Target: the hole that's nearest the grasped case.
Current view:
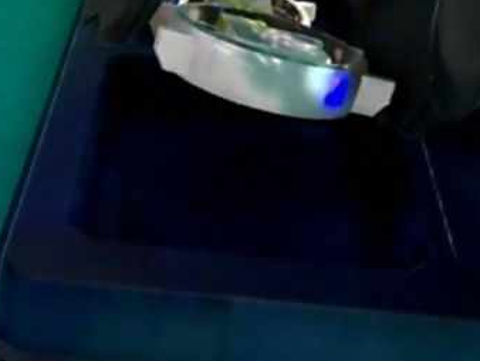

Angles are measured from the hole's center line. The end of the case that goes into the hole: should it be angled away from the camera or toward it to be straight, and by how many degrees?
Away from the camera, 15°
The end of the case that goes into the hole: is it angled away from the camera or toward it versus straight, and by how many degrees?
Toward the camera, 15°
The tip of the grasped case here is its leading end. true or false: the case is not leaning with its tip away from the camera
true
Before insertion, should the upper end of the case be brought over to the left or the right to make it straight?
left
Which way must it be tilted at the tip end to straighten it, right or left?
right
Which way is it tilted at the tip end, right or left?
left
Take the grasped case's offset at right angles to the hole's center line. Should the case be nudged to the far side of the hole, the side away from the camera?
Yes
